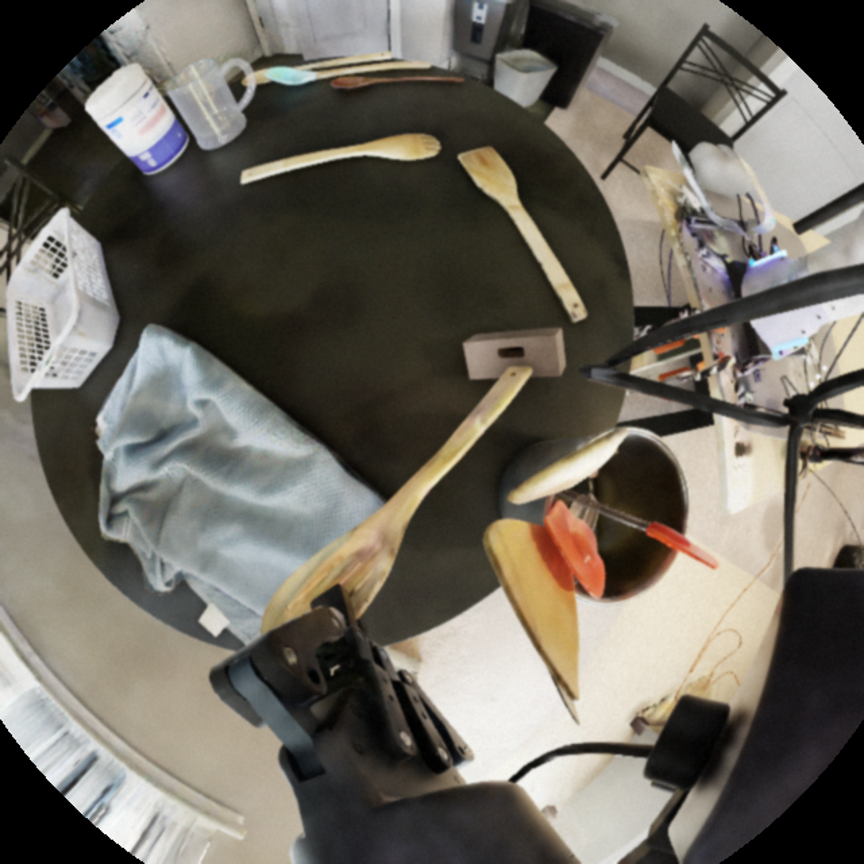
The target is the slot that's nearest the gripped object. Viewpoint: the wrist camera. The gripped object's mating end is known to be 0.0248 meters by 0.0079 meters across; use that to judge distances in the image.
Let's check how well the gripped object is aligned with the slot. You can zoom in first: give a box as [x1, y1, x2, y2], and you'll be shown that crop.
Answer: [440, 300, 580, 440]
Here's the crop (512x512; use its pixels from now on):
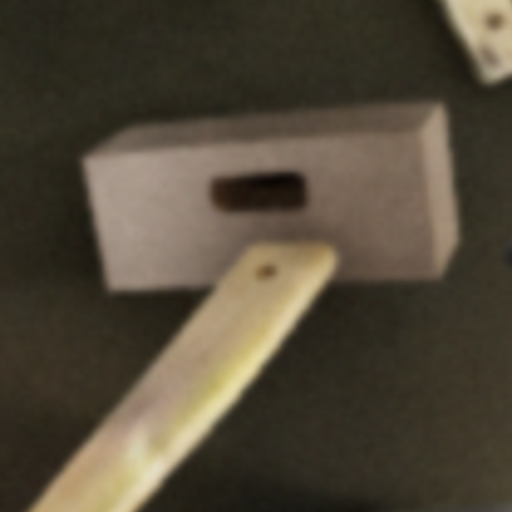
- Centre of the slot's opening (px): (258, 192)
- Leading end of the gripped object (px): (297, 253)
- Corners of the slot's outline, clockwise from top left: (206, 177), (304, 170), (310, 208), (213, 214)
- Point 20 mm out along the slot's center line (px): (235, 213)
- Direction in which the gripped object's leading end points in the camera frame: [0.57, -0.58, 0.58]

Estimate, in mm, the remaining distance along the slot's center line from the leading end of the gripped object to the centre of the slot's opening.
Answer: Can't tell exactly at this size: probably 0 to 22 mm. A closer look would settle it.
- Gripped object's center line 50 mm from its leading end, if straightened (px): (240, 319)
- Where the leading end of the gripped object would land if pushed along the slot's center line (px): (301, 248)

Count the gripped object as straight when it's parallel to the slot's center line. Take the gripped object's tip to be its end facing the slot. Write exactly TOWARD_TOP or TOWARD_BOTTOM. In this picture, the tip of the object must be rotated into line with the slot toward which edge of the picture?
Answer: TOWARD_BOTTOM

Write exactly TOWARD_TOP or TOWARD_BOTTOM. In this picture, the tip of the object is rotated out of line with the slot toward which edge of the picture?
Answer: TOWARD_TOP

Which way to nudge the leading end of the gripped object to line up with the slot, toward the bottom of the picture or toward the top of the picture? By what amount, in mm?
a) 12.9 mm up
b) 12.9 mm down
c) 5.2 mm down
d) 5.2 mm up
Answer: a

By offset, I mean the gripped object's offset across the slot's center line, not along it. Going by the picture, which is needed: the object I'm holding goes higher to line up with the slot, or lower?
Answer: higher

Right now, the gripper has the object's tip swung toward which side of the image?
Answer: Right

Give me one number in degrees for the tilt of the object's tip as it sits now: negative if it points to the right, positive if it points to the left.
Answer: -7.6°
